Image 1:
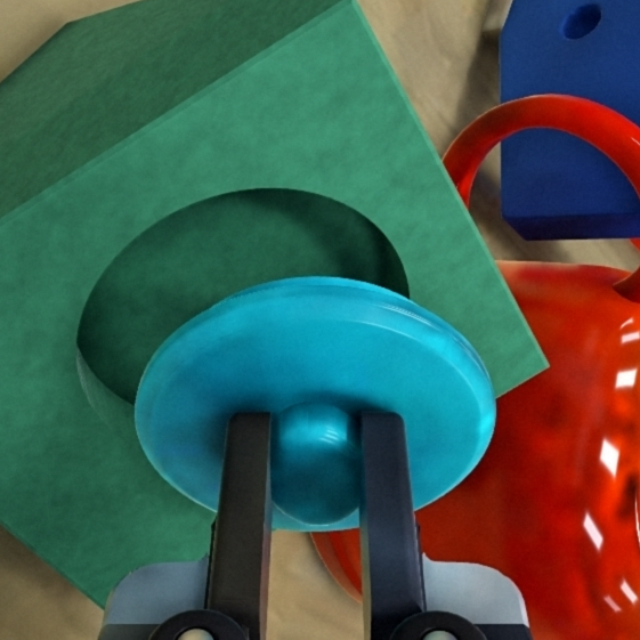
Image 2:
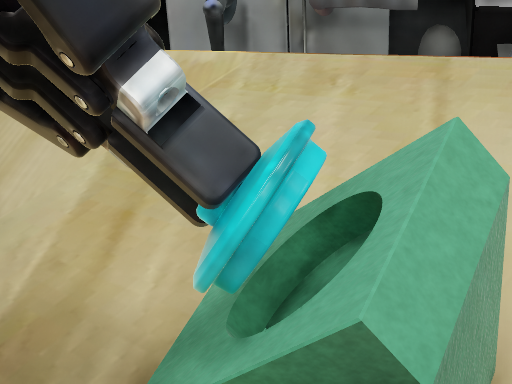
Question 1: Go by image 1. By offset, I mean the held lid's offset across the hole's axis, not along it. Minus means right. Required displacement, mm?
7.6 mm

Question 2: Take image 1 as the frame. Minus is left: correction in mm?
-7.6 mm

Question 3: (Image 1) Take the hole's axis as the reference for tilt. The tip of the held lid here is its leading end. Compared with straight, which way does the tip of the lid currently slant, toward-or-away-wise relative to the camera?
Toward the camera

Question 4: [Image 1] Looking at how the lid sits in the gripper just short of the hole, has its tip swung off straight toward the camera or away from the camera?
Its tip has swung 4.4° toward the camera.

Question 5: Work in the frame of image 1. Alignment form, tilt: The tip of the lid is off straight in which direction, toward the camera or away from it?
The tip is off straight by 4.4° toward the camera.

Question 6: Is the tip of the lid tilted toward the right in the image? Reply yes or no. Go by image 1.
yes

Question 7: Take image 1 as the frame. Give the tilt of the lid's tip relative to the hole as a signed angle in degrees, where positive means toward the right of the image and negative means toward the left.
+16.5°

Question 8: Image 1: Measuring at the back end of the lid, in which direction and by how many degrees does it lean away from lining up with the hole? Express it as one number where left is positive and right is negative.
+16.5°
